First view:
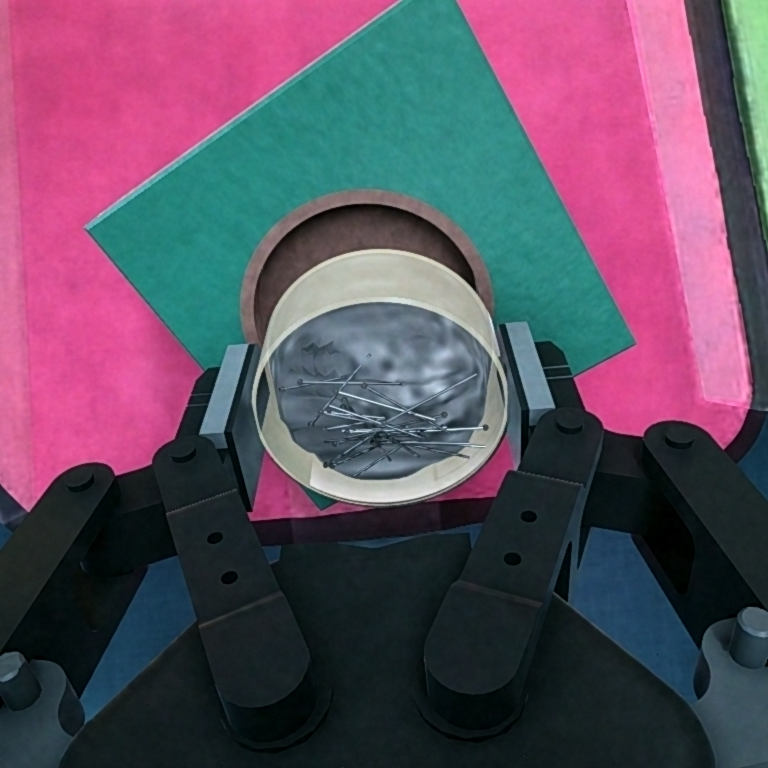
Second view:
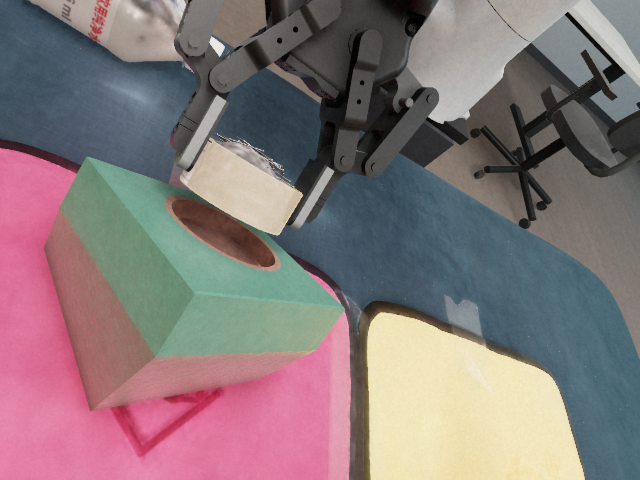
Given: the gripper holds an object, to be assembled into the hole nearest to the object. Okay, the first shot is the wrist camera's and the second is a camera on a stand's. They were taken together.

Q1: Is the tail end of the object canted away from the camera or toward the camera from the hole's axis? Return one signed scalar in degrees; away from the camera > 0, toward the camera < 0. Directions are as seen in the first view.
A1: 6
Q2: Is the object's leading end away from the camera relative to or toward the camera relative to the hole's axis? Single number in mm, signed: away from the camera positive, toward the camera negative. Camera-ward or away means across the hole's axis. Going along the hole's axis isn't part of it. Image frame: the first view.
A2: 5.3
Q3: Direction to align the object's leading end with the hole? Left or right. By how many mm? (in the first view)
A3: left, 3.7 mm
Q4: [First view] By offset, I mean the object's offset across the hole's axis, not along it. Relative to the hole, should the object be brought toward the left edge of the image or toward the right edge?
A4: It should be brought toward the left edge.
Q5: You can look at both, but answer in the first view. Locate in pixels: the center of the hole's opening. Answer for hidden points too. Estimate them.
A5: (367, 316)
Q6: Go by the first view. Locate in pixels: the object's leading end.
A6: (380, 354)
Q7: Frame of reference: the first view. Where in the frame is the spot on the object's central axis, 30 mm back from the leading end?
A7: (380, 425)
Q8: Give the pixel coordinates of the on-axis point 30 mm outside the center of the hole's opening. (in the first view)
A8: (364, 366)
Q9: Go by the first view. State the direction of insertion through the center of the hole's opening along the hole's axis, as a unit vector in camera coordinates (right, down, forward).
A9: [0.00, -0.46, 0.89]
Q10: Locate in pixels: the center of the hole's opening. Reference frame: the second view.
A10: (225, 232)
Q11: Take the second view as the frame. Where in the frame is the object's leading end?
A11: (230, 206)
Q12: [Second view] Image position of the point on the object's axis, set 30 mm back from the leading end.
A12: (259, 156)
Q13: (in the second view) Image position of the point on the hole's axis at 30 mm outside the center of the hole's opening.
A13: (255, 183)
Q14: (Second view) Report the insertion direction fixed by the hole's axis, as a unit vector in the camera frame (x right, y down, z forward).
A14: [-0.55, 0.82, 0.19]
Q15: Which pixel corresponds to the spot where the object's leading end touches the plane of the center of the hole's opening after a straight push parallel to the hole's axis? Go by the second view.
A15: (219, 225)
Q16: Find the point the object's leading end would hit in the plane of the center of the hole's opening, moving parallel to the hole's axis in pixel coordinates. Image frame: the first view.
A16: (380, 335)
